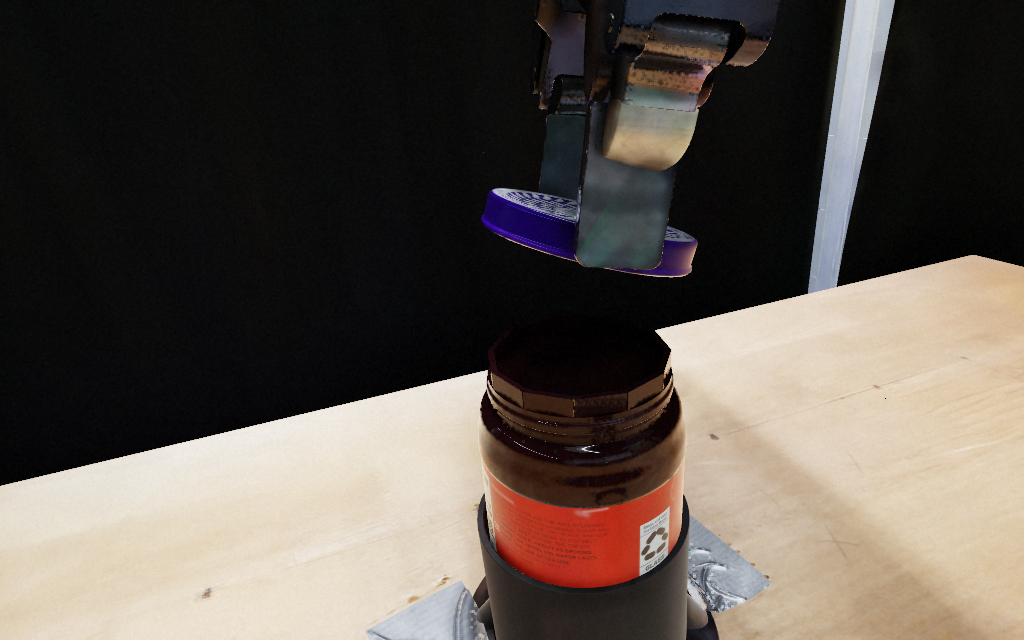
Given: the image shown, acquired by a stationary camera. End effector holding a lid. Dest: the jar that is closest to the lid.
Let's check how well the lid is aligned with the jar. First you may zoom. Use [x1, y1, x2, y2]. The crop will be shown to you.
[430, 160, 740, 470]
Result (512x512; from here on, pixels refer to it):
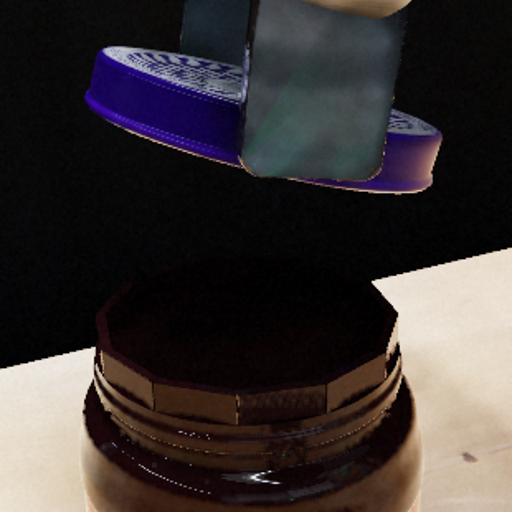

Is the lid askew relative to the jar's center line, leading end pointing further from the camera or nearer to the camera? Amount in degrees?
Nearer, 7 degrees

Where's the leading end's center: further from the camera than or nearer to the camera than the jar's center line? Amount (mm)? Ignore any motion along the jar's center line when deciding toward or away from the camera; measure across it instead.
Further, 7 mm

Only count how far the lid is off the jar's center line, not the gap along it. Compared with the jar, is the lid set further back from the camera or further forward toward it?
Further back

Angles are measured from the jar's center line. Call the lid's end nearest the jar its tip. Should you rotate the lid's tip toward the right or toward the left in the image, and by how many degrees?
Toward the right, 16°

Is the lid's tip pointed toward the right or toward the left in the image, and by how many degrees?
Toward the left, 16°
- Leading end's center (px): (255, 137)
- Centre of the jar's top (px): (242, 313)
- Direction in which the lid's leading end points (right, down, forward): [-0.21, 0.93, 0.31]
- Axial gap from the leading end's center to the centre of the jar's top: 34 mm
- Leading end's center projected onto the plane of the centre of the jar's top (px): (259, 298)
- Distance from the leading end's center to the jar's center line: 7 mm
